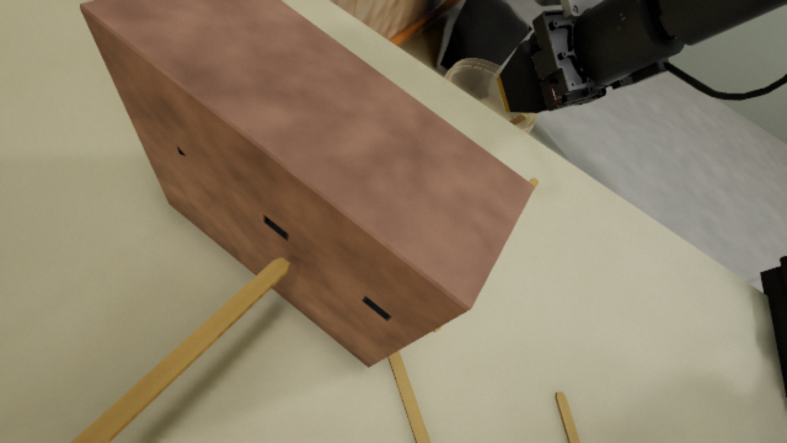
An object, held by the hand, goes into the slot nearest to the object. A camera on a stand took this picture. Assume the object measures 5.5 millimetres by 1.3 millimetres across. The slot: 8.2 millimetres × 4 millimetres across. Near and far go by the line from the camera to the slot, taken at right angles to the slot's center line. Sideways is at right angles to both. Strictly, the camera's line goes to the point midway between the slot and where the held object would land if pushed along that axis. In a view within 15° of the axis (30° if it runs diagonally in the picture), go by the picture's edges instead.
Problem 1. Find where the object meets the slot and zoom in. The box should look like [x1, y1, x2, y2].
[180, 170, 370, 360]
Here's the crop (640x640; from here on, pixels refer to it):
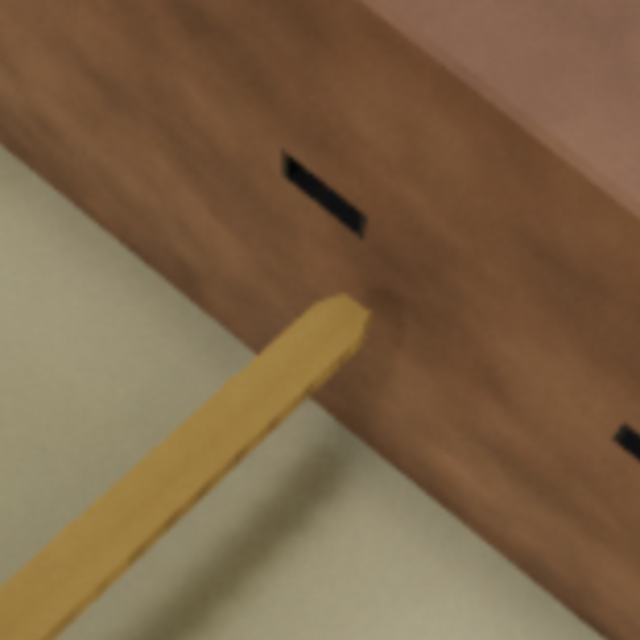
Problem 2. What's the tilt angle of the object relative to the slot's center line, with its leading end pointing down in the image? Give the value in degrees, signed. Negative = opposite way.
+1
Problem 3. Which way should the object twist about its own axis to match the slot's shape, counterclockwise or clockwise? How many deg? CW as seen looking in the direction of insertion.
Can't tell exactly from this view: somewhere between 21° clockwise and 9° counterclockwise. A closer look or another angle would help.
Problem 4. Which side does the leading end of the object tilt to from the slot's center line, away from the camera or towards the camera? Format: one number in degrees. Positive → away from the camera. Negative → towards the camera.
-2
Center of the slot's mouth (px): (323, 195)
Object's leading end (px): (358, 306)
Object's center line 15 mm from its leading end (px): (219, 434)
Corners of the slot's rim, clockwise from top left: (288, 155), (360, 213), (358, 234), (288, 178)
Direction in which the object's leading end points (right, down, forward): [0.56, -0.62, 0.55]
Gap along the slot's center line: 5.1 mm
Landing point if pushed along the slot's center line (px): (398, 267)
